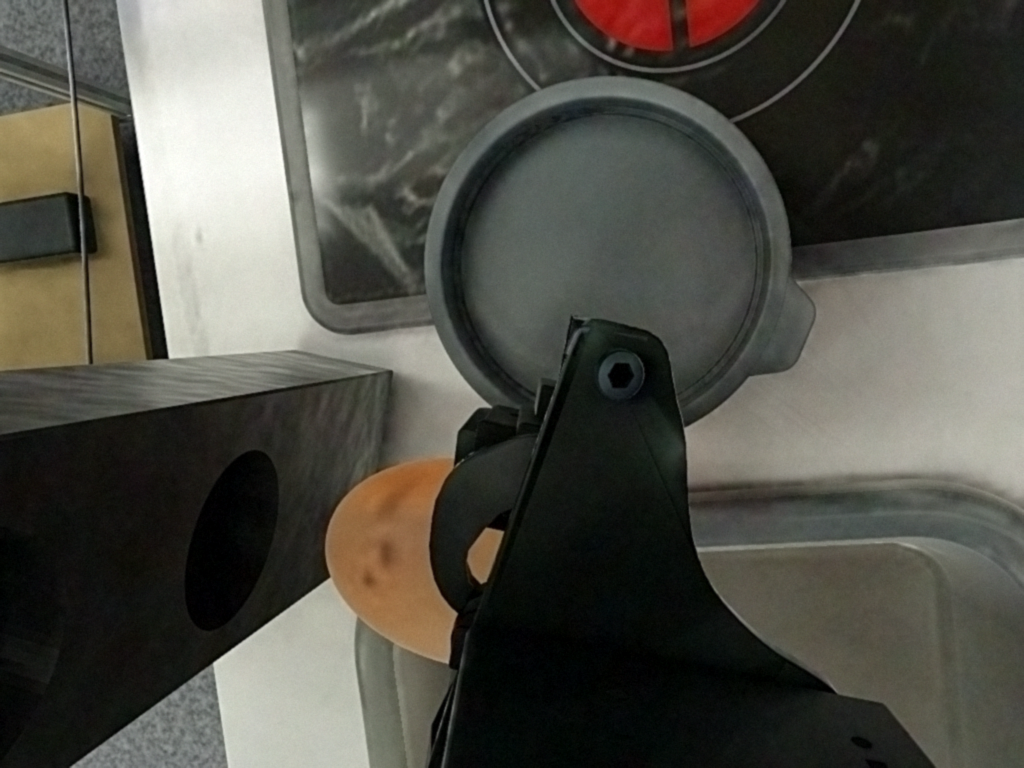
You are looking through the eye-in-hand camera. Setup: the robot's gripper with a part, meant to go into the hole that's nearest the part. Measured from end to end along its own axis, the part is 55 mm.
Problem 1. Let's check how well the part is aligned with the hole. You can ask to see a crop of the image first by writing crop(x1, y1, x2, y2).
crop(30, 170, 550, 690)
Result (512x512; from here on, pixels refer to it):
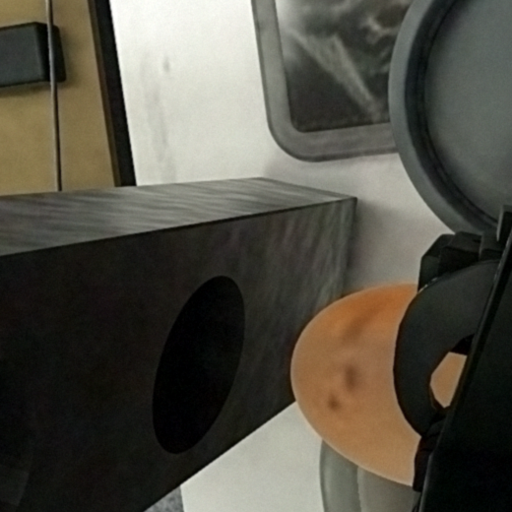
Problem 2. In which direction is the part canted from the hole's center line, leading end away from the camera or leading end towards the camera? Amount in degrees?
13° towards
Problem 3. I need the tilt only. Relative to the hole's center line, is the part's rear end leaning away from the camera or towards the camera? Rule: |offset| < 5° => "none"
away
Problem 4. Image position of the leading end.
(293, 354)
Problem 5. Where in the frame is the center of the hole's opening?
(202, 363)
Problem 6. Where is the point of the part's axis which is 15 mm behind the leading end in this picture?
(373, 371)
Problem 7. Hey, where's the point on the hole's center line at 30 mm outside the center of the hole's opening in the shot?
(353, 402)
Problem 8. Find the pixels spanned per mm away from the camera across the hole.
2.4
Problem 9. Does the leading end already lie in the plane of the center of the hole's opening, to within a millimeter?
no
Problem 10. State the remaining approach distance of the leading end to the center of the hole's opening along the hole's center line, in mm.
16.5 mm
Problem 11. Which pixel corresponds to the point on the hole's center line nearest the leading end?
(284, 384)
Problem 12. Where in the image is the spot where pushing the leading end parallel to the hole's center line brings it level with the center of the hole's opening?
(211, 333)
